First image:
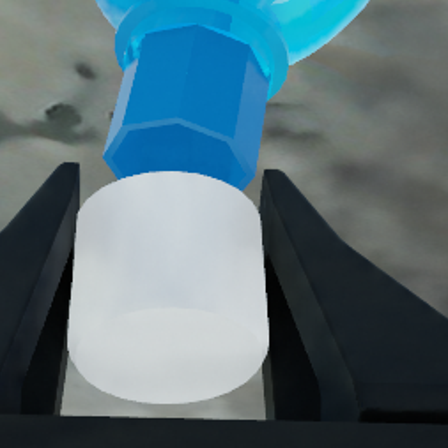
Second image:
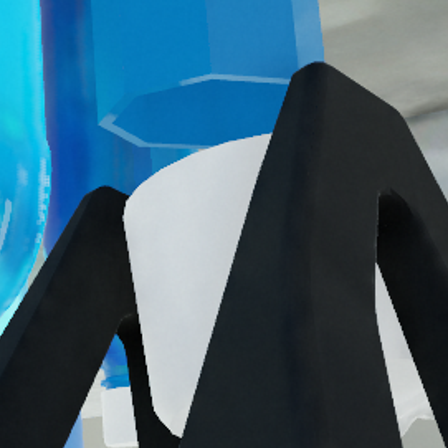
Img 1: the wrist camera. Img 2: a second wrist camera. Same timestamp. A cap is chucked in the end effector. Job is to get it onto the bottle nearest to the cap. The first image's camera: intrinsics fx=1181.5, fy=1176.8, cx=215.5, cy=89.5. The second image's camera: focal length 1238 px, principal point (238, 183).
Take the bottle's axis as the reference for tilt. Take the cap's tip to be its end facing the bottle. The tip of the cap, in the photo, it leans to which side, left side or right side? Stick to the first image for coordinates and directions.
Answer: left

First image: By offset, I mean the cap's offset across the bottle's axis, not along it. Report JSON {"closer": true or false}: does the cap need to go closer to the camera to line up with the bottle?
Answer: {"closer": true}

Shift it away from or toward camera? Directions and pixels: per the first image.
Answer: Toward

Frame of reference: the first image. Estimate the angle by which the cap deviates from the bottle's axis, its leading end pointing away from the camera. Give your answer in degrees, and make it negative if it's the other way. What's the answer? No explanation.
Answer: 3
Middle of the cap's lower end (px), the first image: (168, 229)
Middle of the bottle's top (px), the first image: (178, 166)
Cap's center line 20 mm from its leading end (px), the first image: (168, 335)
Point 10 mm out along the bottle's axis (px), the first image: (168, 215)
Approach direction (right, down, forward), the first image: [0.14, -0.75, 0.65]
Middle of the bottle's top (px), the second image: (214, 115)
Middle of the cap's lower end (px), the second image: (259, 196)
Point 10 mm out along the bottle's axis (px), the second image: (221, 202)
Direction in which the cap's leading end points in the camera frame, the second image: [-0.18, -0.90, 0.41]
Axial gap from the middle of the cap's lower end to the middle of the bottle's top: 8.3 mm
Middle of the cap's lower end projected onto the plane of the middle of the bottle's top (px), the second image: (252, 126)
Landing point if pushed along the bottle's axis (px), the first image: (176, 189)
